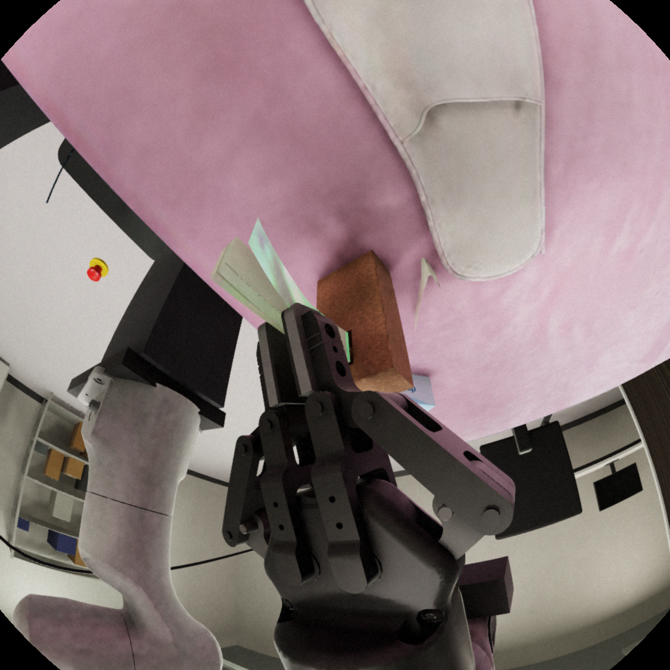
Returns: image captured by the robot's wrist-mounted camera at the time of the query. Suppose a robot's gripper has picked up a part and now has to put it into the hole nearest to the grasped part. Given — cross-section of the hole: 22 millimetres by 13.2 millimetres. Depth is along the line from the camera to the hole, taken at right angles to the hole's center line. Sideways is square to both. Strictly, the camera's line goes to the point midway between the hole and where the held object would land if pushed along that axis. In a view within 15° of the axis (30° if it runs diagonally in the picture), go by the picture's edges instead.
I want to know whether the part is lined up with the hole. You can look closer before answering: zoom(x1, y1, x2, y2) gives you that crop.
zoom(260, 230, 410, 380)
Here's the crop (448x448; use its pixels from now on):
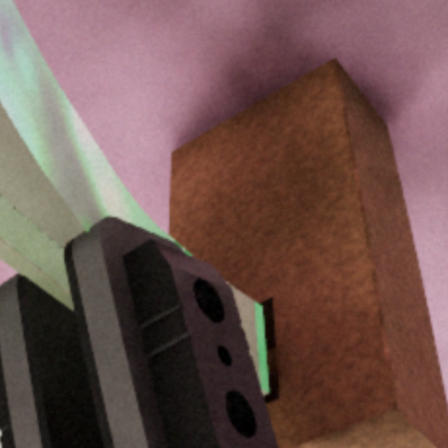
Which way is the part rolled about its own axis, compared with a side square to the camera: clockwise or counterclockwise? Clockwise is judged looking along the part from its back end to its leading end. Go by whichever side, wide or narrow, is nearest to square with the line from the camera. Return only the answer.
Clockwise
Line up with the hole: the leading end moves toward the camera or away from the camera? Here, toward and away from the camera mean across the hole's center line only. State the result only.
Away
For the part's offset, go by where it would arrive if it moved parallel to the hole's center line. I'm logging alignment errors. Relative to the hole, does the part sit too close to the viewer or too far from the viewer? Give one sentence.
It sits too close to the viewer.
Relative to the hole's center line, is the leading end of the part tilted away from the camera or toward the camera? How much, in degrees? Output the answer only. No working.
Toward, 1°
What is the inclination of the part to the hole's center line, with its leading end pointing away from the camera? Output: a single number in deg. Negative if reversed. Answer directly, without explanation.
-1
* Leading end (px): (243, 359)
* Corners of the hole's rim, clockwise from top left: (214, 324), (272, 297), (279, 398), (216, 424)
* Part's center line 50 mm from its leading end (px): (35, 188)
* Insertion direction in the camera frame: [0.59, 0.50, 0.63]
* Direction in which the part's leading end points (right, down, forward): [0.60, 0.51, 0.62]
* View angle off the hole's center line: 48°
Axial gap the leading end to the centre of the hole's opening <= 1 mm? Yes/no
No
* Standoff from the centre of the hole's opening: 2.8 mm
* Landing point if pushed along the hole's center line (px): (252, 366)
